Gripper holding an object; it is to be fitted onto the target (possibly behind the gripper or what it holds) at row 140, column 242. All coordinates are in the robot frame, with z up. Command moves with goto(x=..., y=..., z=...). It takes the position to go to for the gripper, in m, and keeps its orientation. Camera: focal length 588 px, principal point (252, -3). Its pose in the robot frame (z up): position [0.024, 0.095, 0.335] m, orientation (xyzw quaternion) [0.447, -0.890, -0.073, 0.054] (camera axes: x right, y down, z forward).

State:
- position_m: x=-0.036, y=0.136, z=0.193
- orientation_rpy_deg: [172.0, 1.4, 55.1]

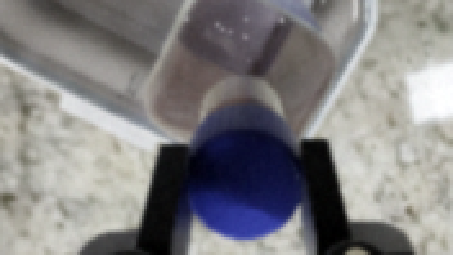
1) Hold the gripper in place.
goto(x=-0.036, y=0.136, z=0.193)
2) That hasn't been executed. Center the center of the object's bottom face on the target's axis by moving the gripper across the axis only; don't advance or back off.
goto(x=-0.034, y=0.135, z=0.193)
